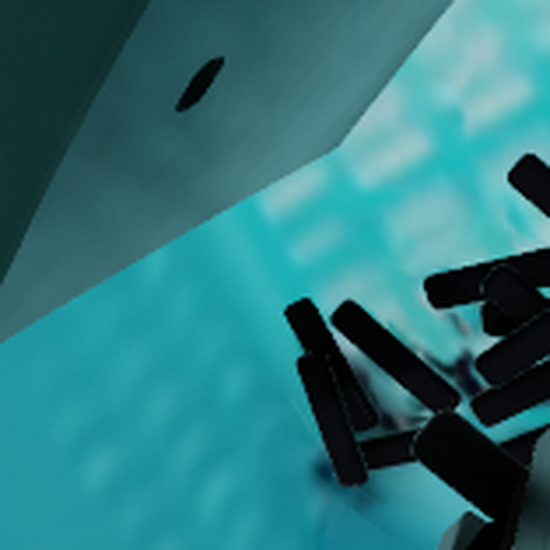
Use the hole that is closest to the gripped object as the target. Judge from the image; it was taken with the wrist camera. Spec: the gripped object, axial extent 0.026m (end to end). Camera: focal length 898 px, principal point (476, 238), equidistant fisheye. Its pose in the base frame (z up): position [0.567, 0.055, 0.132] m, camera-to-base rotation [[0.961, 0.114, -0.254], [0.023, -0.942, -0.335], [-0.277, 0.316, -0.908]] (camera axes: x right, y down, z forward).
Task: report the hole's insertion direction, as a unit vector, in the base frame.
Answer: [-0.78, 0.62, 0.00]

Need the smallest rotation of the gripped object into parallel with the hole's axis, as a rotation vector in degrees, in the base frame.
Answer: [1, 1, -4]

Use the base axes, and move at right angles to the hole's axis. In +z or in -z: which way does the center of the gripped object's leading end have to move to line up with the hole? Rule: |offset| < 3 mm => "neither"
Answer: -z

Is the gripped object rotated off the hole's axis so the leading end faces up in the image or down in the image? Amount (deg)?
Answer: Down, 3 deg

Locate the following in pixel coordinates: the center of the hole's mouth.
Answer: (200, 84)

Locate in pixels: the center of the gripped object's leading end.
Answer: (423, 425)

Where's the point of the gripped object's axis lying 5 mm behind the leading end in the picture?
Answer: (471, 464)

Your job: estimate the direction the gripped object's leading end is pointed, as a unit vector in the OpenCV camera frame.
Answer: [-0.77, -0.63, 0.04]

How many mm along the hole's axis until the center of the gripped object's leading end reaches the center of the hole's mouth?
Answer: 32.9 mm

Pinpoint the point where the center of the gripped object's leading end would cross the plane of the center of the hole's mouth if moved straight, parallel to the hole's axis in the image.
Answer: (134, 154)
